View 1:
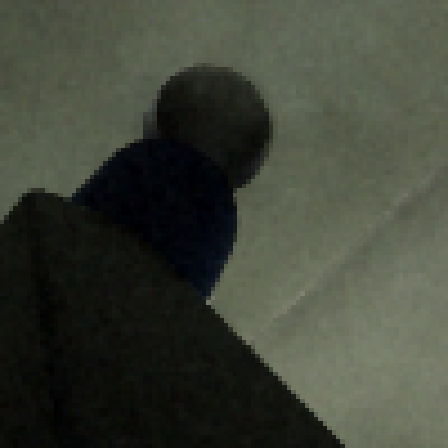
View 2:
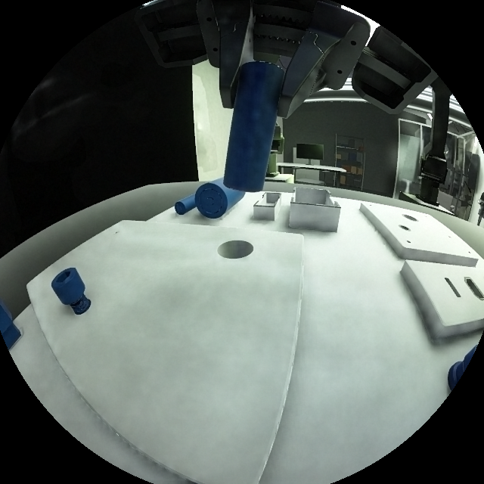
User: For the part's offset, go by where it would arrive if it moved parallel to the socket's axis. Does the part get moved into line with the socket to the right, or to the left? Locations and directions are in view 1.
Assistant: right
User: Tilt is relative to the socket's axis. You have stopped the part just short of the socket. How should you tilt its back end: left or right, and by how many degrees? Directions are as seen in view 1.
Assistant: Right, 9°
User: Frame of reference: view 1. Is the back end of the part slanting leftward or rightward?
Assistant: It slants leftward.
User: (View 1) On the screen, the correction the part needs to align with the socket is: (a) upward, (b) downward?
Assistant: (a) upward
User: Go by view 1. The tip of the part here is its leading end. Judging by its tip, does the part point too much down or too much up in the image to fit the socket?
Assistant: up
